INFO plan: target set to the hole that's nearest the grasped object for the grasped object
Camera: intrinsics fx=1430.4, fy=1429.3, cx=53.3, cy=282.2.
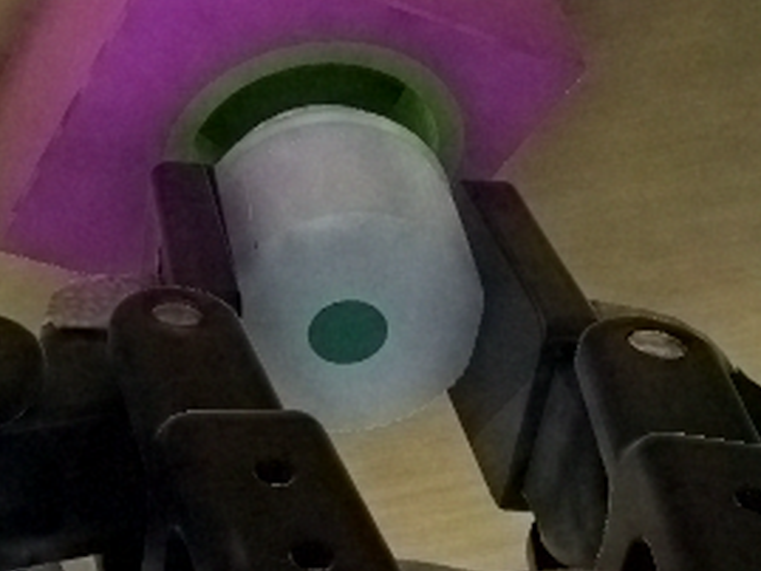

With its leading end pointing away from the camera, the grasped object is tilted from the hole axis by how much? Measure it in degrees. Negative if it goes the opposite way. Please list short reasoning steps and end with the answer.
Leading end at (317, 195)
20 mm back along its center line: (337, 286)
If it were straight, that would be at (341, 316)
The difference has a component of 26.0 px toward the camera
At about 5.68 px/mm, that's 26.0 / 5.68 = 4.6 mm
Its back end leans asin(4.6 / 20) = 13° that way, so its leading end points away from the camera
Answer: 13
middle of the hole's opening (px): (311, 160)
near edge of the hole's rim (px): (292, 67)
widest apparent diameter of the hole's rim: 252 px
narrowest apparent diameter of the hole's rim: 178 px
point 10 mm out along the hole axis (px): (323, 216)
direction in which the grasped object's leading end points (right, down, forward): [0.04, -0.57, 0.82]
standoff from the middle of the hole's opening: 5.7 mm
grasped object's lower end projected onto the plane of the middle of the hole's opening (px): (310, 164)
